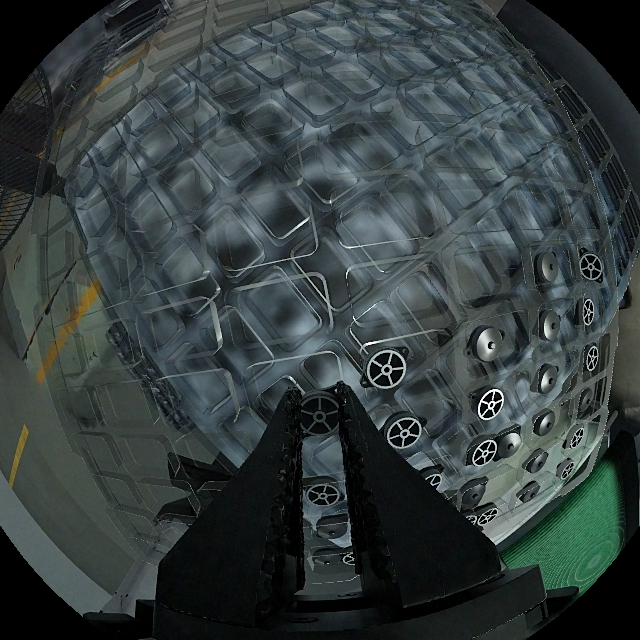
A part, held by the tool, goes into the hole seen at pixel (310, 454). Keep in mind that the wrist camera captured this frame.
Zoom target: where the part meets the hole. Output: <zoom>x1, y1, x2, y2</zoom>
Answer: <zoom>220, 290, 500, 570</zoom>
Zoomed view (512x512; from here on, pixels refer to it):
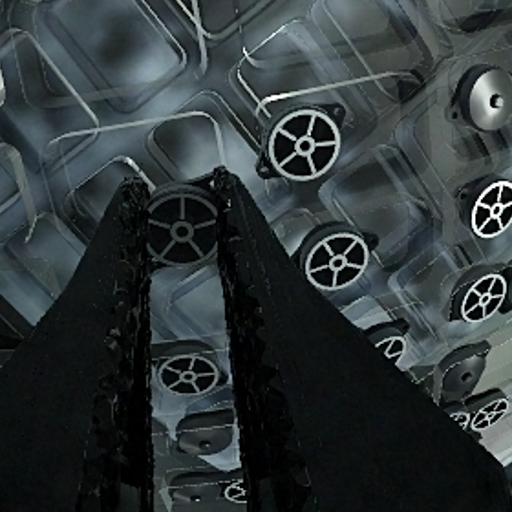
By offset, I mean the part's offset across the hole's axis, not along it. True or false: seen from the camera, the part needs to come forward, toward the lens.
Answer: False
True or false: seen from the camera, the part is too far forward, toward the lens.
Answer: True
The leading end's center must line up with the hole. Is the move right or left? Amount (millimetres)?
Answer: 3.3 mm left
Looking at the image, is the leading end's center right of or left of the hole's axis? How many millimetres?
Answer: 3.3 mm right
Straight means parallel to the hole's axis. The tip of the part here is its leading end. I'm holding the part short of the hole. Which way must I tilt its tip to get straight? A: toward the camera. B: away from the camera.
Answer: A
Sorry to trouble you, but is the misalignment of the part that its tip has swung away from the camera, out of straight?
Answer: Yes
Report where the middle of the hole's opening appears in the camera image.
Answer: (165, 300)
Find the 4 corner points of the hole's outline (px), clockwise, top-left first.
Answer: (71, 266), (241, 242), (254, 326), (98, 347)
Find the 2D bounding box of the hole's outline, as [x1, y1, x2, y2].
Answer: [71, 242, 254, 347]
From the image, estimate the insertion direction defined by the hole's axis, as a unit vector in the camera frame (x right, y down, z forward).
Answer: [0.00, -0.09, 1.00]
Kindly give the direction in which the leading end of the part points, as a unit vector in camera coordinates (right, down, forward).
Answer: [0.00, -0.02, 1.00]
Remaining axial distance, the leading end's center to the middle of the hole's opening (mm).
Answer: 4.4 mm
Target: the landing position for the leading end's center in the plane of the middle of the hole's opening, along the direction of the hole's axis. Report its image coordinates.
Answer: (182, 212)
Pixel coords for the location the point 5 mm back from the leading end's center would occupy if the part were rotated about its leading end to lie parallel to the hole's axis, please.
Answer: (182, 230)
